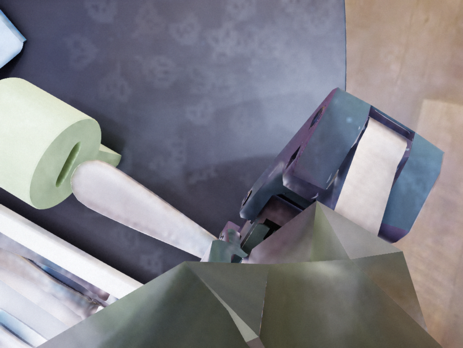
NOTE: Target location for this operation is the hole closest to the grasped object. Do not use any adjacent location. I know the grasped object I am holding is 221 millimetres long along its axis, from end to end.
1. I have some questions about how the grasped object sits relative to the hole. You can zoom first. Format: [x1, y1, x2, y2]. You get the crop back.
[20, 80, 230, 290]
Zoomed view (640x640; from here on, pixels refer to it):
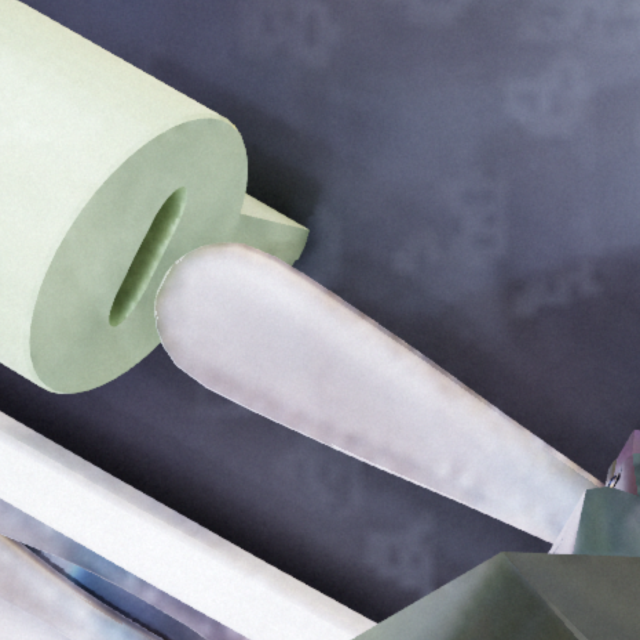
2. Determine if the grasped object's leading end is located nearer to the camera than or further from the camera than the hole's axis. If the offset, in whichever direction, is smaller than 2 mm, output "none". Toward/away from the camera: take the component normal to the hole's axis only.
nearer
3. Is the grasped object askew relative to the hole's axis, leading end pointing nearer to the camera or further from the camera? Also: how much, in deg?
9° nearer
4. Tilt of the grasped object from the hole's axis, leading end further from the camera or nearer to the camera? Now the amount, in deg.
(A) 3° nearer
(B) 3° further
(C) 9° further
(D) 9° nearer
D
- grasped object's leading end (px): (163, 278)
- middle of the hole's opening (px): (148, 257)
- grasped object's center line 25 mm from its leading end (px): (319, 367)
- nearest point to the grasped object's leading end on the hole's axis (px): (182, 277)
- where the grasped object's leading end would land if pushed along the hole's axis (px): (128, 257)
